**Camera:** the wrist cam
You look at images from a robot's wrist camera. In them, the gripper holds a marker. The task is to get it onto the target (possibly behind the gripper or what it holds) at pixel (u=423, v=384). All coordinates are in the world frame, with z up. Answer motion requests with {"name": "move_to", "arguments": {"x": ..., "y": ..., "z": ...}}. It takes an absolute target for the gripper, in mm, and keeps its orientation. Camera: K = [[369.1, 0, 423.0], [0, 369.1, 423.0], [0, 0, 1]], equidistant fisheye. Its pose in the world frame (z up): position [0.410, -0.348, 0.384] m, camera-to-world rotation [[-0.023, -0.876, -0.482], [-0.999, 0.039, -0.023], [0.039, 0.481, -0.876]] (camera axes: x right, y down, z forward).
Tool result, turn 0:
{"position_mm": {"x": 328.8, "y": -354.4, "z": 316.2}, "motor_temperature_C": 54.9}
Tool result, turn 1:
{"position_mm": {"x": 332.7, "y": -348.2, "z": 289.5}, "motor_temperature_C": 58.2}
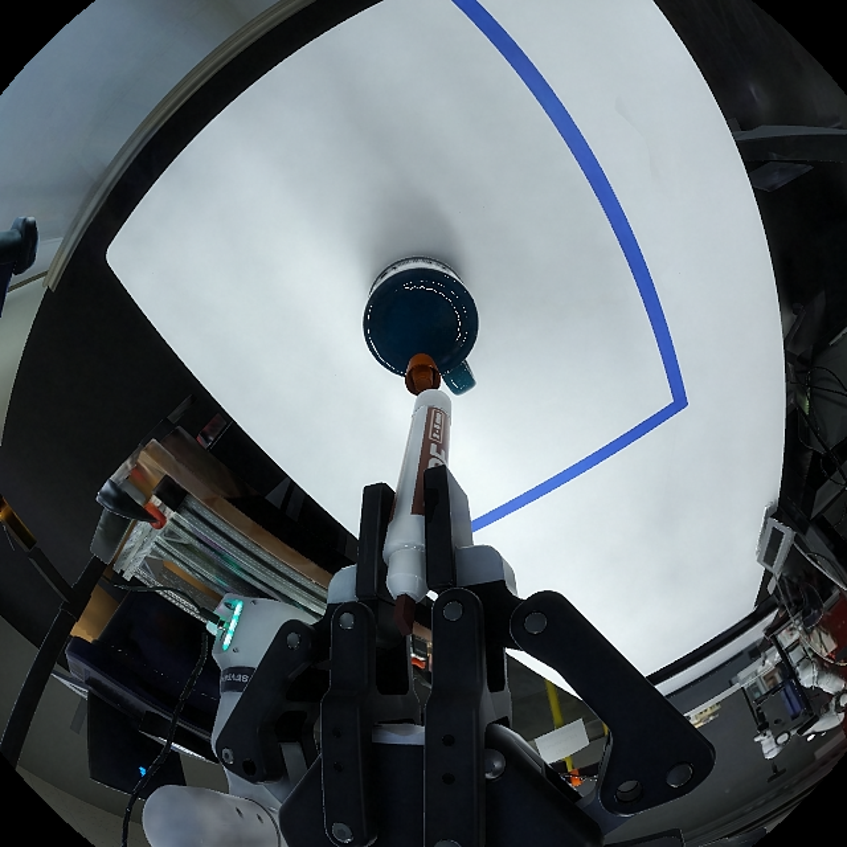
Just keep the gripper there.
{"name": "move_to", "arguments": {"x": 332.7, "y": -348.2, "z": 289.5}}
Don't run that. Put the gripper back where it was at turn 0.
{"name": "move_to", "arguments": {"x": 328.8, "y": -354.4, "z": 316.2}}
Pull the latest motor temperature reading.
58.2 C
